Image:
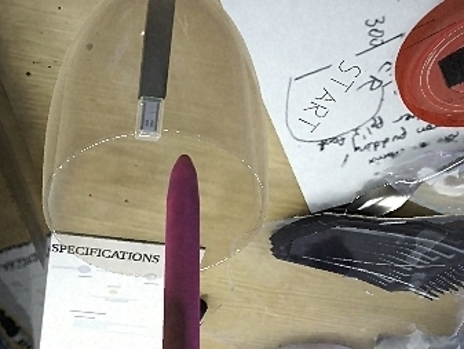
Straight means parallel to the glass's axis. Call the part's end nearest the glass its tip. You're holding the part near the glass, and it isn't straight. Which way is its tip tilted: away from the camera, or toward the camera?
toward
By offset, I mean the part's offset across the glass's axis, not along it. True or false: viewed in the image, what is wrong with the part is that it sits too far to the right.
True
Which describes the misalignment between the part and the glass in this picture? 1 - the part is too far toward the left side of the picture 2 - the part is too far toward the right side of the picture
2
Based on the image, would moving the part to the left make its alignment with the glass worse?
No
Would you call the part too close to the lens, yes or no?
Yes
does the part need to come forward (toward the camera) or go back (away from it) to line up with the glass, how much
back, 30.9 mm
